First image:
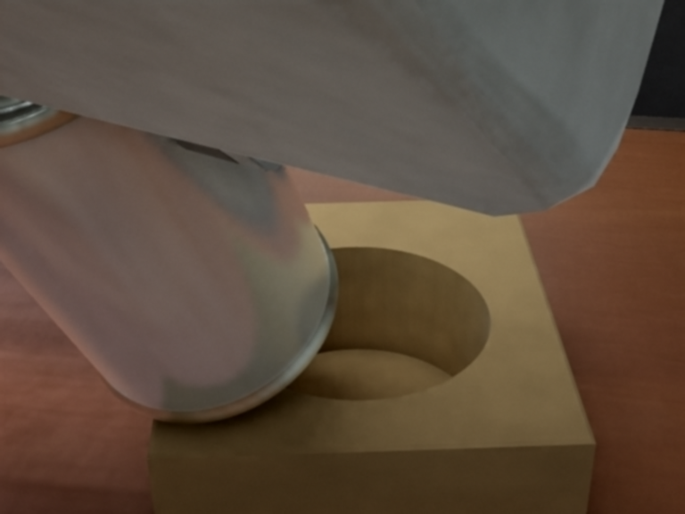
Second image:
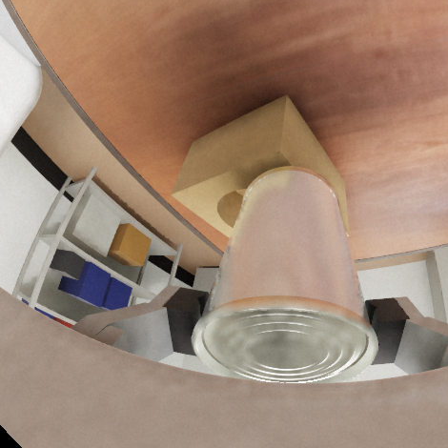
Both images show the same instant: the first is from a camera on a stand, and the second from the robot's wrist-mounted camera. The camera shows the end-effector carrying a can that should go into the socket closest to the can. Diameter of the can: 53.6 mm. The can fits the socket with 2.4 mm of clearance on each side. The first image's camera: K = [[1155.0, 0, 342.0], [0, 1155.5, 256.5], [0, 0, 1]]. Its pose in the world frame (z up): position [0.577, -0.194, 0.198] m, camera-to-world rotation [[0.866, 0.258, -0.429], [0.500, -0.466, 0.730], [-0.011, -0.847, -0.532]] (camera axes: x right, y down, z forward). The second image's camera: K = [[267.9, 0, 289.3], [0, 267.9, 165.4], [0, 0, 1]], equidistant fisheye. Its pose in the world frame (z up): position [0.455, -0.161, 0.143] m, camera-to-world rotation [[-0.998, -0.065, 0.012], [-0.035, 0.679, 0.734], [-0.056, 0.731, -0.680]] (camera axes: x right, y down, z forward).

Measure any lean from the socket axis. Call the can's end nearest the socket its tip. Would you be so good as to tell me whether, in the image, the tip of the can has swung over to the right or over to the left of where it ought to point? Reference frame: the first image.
It has swung 15° over to the right.

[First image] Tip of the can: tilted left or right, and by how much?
Right by 15°

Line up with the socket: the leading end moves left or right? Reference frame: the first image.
Right

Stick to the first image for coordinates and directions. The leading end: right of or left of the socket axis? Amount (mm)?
Left, 30.6 mm

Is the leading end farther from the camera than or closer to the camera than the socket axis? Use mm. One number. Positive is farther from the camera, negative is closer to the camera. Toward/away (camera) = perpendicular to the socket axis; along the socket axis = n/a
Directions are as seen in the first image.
-11.3

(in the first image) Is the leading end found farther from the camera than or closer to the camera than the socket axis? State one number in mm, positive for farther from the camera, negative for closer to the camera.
-11.3

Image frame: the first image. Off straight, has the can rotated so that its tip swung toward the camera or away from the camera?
Away from the camera
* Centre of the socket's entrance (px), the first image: (357, 316)
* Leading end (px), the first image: (213, 306)
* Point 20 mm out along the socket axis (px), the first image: (357, 238)
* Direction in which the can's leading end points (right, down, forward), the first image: [0.25, 0.55, 0.80]
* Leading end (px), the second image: (290, 211)
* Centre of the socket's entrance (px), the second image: (260, 216)
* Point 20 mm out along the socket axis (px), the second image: (257, 243)
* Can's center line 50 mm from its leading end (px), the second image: (287, 275)
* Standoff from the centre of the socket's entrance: 12.2 mm
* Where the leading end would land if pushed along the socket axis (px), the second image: (291, 194)
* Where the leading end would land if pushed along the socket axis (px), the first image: (217, 353)

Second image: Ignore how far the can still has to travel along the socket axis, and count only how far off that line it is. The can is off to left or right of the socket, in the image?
Right

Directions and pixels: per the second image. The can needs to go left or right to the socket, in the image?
Left
